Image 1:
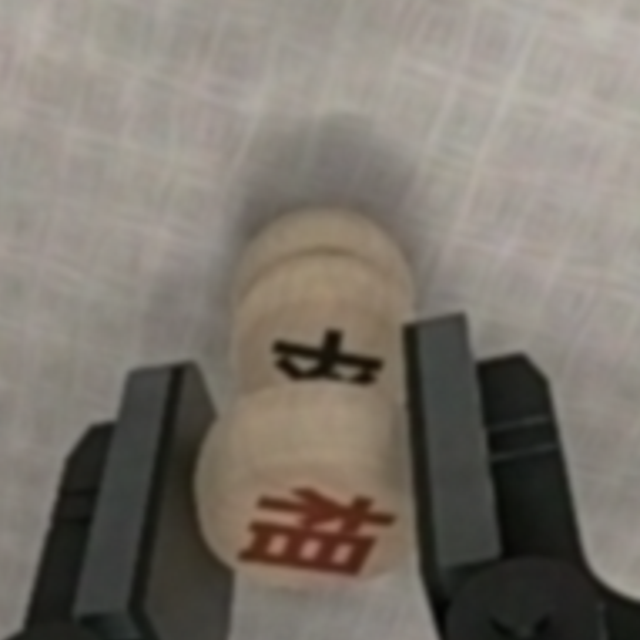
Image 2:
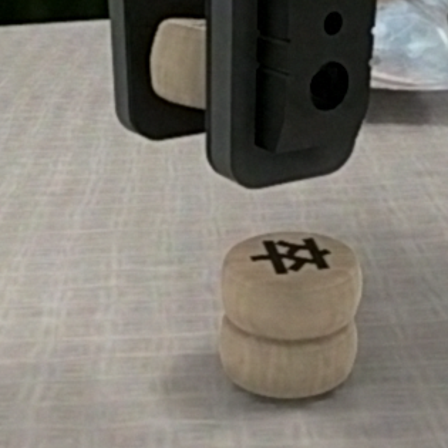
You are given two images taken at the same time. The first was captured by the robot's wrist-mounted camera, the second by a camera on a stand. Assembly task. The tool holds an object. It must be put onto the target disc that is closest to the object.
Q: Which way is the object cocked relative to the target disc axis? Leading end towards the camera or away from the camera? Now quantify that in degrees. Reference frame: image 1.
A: Towards, 11°
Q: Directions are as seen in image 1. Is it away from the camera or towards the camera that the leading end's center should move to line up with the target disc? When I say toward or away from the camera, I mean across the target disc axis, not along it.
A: Away
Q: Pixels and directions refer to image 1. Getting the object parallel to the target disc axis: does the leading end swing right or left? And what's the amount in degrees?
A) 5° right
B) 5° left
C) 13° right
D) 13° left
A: A
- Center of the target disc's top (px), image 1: (324, 373)
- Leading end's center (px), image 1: (314, 447)
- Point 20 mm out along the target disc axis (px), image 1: (316, 477)
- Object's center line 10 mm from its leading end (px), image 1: (317, 525)
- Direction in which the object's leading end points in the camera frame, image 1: [-0.04, -0.62, 0.79]
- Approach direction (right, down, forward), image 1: [0.03, -0.45, 0.89]
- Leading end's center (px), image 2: (226, 102)
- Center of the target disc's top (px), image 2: (290, 255)
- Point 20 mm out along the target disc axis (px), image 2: (291, 141)
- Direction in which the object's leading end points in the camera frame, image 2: [-0.12, 0.91, 0.40]
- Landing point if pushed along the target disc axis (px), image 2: (230, 264)
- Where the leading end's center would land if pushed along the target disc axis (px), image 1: (326, 302)
